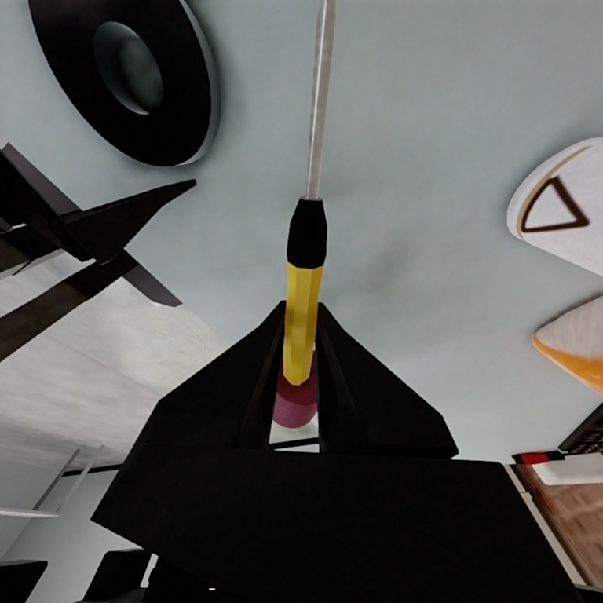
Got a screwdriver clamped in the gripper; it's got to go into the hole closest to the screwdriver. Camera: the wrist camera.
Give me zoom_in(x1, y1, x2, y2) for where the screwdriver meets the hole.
zoom_in(240, 330, 340, 430)
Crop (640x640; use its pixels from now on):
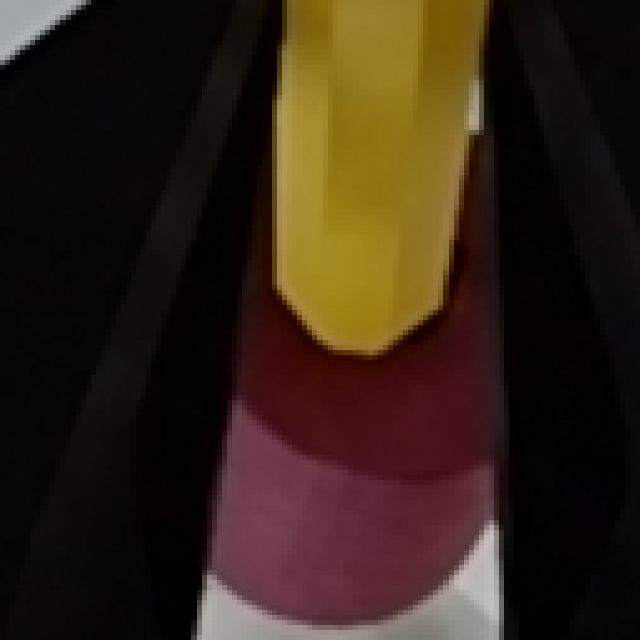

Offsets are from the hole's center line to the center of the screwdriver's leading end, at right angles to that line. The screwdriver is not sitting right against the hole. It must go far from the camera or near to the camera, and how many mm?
Far from the camera, by 7.7 mm.

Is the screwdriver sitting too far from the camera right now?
No

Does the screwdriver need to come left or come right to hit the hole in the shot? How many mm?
Right, 2.0 mm

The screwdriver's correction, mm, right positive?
2.0 mm

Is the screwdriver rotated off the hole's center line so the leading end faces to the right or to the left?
Right

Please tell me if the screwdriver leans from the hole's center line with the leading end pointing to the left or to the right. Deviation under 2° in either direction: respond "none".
Right

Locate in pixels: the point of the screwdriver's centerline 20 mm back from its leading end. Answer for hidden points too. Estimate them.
(367, 204)

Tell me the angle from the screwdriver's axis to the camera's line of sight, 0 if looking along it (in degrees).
30°

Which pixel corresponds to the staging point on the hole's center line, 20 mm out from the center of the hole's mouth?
(426, 169)

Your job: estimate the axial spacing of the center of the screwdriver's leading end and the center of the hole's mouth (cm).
0.18 cm

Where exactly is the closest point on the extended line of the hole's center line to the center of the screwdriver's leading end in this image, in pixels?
(394, 258)

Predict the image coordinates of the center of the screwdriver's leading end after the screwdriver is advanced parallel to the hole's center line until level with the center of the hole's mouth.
(356, 313)
